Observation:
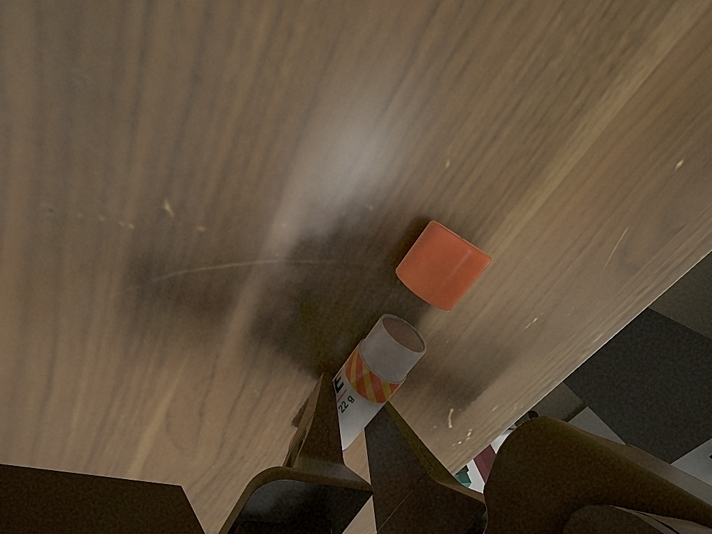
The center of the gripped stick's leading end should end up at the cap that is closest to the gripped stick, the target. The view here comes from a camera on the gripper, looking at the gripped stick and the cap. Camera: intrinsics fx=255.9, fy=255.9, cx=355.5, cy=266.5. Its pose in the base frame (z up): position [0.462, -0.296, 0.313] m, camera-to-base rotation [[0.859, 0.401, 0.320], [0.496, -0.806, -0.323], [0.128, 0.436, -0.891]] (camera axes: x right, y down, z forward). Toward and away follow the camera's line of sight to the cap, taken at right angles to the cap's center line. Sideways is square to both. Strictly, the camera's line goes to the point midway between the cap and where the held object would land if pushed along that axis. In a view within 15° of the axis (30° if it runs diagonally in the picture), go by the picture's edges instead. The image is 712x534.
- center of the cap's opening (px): (423, 288)
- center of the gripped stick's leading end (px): (403, 332)
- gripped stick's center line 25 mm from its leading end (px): (374, 369)
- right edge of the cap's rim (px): (449, 308)
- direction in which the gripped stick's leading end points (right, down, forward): [0.50, -0.80, -0.32]
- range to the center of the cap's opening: 11.0 cm
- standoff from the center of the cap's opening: 23 mm
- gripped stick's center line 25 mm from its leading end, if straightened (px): (374, 369)
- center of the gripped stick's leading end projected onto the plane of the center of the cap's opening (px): (434, 293)
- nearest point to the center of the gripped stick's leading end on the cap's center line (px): (392, 328)
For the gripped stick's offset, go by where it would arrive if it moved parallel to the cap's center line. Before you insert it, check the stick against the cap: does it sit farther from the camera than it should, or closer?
Farther
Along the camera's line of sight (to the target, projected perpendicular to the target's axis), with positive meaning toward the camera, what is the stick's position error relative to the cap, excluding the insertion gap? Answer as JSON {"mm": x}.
{"mm": -5}
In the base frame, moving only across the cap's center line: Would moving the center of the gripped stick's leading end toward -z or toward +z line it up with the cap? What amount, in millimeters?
1 mm +z
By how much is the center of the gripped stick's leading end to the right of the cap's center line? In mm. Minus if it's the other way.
5
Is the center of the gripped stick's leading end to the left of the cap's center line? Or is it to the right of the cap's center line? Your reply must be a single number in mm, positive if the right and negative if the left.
5
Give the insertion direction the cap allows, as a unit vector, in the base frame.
[0.02, 1.00, 0.00]
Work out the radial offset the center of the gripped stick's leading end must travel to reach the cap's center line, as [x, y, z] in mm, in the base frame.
[-6.9, 0.1, 1.1]
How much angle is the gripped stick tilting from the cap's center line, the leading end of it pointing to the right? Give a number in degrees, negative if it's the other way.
-1
